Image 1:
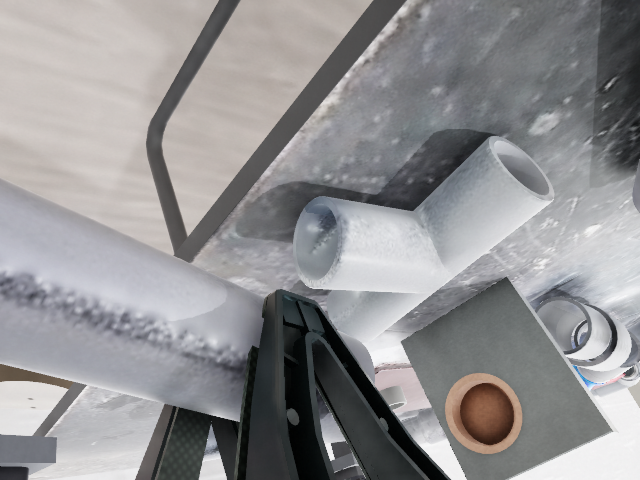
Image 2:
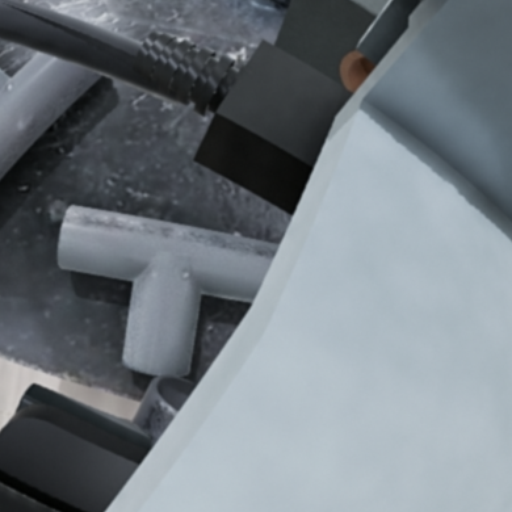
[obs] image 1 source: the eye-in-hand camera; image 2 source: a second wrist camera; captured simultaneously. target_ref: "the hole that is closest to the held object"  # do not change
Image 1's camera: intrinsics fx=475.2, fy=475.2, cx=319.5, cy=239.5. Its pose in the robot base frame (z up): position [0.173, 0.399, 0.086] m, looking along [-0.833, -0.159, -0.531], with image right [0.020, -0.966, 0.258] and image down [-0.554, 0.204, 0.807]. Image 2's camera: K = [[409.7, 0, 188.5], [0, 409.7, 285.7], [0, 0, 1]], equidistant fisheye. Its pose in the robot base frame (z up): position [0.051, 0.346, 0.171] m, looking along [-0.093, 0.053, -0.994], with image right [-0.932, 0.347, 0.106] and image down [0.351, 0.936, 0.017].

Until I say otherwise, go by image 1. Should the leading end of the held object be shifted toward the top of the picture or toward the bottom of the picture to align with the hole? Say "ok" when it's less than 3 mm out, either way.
ok

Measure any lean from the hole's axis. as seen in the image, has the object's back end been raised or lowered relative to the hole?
it's been raised.

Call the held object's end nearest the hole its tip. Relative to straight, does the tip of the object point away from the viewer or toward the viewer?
toward

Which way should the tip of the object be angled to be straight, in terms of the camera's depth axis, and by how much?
Away from the camera, 13°
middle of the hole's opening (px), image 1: (482, 412)
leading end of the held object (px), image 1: (335, 387)
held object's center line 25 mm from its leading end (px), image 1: (259, 360)
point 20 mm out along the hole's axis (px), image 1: (468, 410)
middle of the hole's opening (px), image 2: (382, 86)
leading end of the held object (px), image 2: (191, 399)
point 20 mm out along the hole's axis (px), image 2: (362, 123)
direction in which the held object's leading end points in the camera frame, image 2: [0.44, -0.88, -0.18]
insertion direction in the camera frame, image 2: [0.54, -0.84, 0.04]
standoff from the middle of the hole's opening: 127 mm
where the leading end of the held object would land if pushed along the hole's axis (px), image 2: (382, 86)
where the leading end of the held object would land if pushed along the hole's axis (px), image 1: (481, 411)
